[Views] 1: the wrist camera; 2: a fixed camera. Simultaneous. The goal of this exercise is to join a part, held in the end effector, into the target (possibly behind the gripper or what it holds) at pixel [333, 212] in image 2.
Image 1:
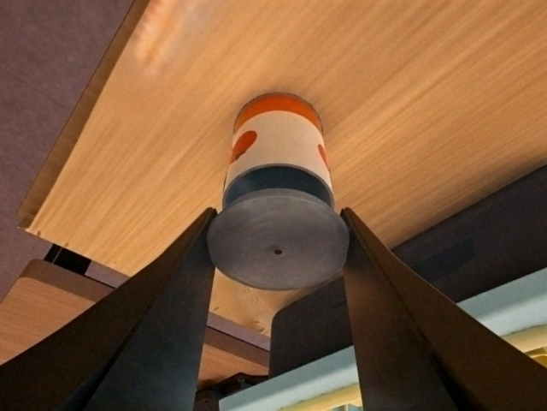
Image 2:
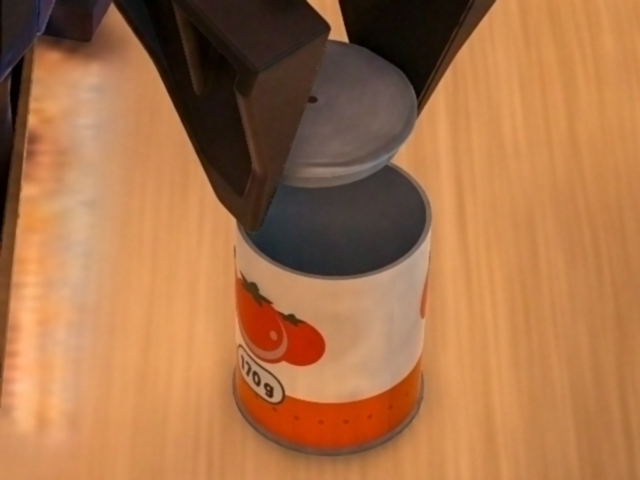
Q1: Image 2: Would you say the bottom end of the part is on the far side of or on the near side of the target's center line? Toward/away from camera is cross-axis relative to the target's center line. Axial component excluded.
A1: far side
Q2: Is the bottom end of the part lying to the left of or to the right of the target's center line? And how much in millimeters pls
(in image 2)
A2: left, 5.3 mm
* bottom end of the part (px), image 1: [278, 234]
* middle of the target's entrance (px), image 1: [278, 209]
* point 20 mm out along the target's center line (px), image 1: [278, 248]
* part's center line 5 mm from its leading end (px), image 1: [278, 246]
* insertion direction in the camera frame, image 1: [0.01, -0.68, 0.73]
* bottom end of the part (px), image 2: [311, 126]
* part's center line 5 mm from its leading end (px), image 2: [312, 109]
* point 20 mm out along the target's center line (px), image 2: [335, 144]
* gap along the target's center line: 20.5 mm
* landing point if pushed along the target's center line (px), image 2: [310, 196]
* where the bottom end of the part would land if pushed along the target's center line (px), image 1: [278, 194]
